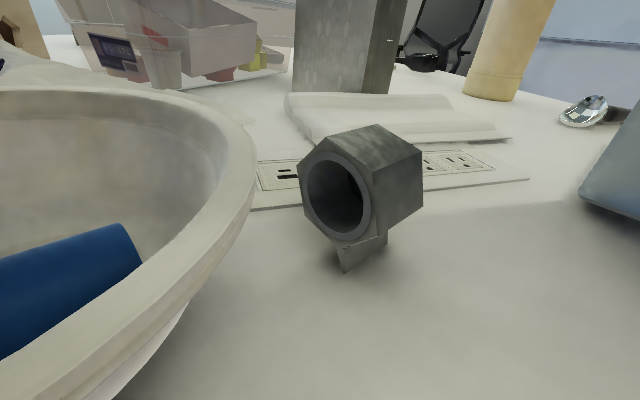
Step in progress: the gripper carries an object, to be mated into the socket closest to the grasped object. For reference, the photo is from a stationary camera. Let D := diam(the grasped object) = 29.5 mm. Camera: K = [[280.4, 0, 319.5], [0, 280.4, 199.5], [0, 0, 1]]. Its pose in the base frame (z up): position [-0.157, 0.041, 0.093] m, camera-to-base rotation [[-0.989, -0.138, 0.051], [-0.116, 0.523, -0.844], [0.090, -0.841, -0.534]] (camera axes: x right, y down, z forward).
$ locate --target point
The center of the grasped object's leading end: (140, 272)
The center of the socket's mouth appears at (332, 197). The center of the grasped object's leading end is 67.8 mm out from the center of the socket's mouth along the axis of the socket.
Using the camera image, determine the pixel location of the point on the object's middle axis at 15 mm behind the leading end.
(69, 302)
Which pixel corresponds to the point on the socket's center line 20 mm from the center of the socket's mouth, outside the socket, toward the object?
(294, 214)
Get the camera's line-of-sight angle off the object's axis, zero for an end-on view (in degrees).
86
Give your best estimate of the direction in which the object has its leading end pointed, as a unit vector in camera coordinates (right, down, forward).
[0.71, -0.31, 0.63]
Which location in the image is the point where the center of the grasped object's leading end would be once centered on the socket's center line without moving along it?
(146, 281)
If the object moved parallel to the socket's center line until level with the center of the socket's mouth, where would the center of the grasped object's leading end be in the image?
(320, 195)
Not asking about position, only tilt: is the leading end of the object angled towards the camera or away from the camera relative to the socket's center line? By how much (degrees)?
1° away
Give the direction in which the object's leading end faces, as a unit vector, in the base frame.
[-0.63, -0.77, -0.01]
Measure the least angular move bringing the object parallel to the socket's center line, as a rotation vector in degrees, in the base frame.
[0, 0, 0]
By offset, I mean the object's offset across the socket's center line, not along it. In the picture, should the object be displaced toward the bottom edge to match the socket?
Yes
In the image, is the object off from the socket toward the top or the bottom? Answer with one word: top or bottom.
top
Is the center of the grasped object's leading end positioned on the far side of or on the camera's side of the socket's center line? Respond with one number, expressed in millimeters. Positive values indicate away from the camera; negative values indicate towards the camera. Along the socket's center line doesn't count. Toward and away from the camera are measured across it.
6.4
